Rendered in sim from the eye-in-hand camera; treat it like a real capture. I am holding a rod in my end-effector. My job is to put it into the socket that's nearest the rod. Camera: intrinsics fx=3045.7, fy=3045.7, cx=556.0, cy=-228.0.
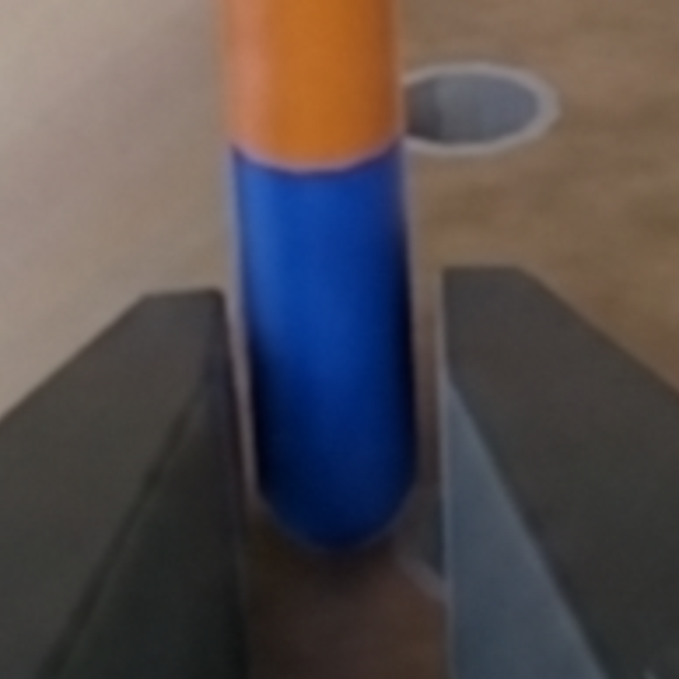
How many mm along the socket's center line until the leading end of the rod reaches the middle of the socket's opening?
0.8 mm
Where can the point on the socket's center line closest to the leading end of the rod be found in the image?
(515, 521)
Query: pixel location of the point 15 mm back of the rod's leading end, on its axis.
(326, 282)
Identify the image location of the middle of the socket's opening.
(515, 535)
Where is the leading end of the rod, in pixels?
(341, 532)
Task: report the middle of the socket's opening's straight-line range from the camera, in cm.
15.6 cm
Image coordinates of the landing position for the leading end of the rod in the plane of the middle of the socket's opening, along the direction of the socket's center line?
(342, 546)
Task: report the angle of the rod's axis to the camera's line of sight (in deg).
50
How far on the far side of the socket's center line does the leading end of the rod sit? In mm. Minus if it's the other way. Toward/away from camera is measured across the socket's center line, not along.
-0.1
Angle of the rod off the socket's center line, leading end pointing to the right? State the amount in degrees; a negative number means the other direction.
0
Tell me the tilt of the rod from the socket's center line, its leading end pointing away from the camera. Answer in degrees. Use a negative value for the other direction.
4
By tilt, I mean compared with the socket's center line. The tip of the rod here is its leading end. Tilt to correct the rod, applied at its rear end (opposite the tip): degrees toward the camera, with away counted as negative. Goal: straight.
-4°
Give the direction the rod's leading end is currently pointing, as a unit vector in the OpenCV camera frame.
[0.02, 0.90, 0.44]
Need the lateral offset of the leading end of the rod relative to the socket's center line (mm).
8.6
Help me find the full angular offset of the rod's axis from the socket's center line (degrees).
4
